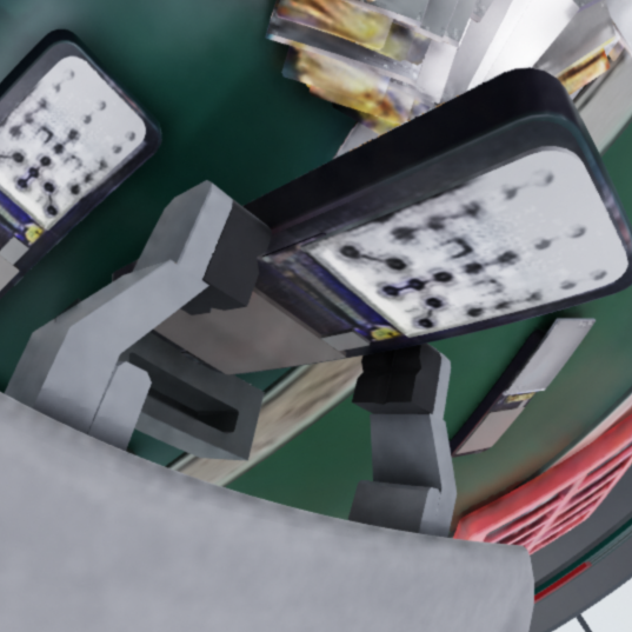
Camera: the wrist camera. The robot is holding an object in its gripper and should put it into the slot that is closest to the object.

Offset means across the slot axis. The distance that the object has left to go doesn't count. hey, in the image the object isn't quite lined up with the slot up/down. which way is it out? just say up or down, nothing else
up
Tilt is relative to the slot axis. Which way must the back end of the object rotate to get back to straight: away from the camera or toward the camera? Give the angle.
Away from the camera, 4.8°
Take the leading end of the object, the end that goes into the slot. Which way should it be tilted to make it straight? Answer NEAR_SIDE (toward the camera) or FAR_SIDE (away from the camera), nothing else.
NEAR_SIDE
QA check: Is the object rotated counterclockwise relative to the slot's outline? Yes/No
No
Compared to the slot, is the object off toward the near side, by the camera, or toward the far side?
Toward the near side, 15 mm.
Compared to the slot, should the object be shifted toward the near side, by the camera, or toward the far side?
Toward the far side, 15 mm.
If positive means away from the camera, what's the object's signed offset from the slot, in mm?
-15 mm
